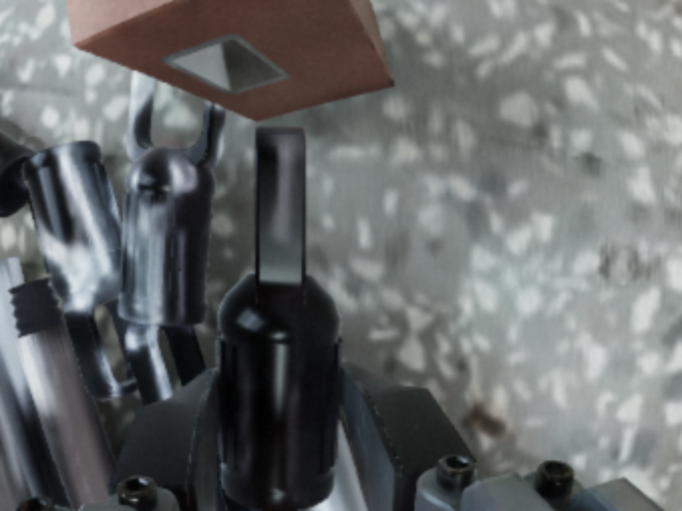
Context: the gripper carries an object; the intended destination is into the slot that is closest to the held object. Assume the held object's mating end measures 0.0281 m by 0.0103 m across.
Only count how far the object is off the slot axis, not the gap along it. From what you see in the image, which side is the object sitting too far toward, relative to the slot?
The right

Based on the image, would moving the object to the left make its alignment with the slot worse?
No

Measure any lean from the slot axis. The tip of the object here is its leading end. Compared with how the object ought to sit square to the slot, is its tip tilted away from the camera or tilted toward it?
Toward it

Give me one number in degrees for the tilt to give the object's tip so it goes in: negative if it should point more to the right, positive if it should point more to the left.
+13°
